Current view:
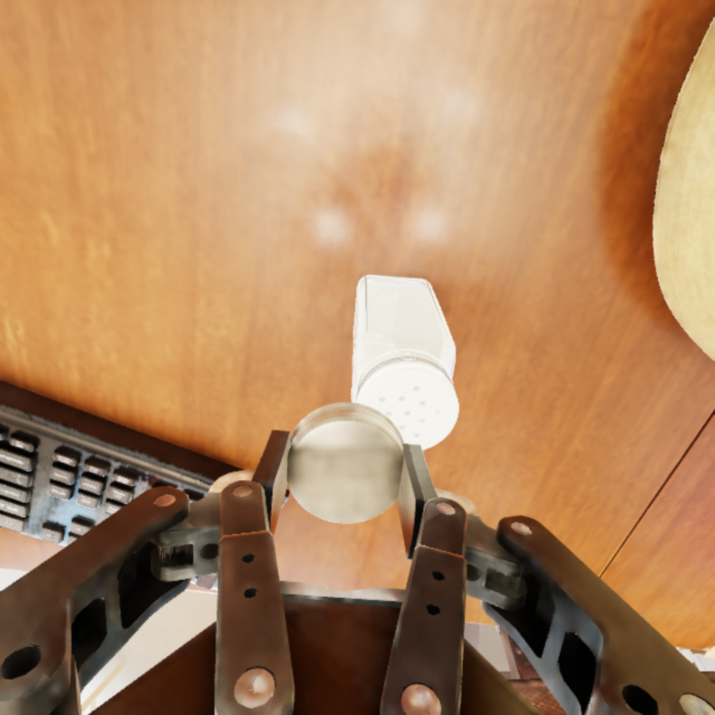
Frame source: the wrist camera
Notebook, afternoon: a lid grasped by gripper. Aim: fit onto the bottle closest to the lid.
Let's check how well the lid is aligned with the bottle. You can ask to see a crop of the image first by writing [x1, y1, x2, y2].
[130, 240, 540, 650]
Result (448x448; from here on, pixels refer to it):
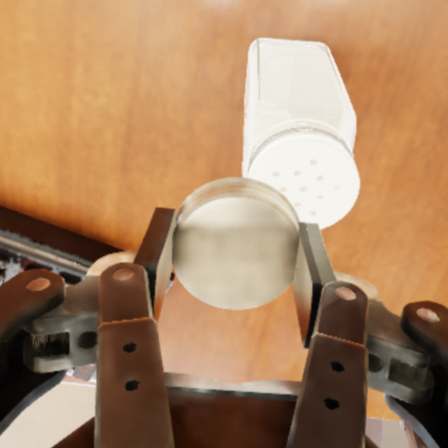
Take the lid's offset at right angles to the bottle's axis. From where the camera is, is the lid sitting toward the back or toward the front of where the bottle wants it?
back
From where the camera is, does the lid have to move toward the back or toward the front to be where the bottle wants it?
front
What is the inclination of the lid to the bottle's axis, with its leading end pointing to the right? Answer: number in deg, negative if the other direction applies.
-1
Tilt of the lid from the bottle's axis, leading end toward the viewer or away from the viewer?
Away
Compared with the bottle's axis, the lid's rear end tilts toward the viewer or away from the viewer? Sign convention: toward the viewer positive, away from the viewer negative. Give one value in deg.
12
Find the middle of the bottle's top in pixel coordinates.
(303, 189)
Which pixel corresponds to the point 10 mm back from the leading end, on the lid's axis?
(236, 251)
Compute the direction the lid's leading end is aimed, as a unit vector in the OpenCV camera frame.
[0.00, -0.28, 0.96]
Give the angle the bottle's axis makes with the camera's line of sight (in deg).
36
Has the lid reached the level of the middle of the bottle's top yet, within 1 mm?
No
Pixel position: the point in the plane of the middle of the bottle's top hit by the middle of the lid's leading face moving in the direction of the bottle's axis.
(238, 216)
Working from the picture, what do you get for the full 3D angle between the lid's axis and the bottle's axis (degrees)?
12
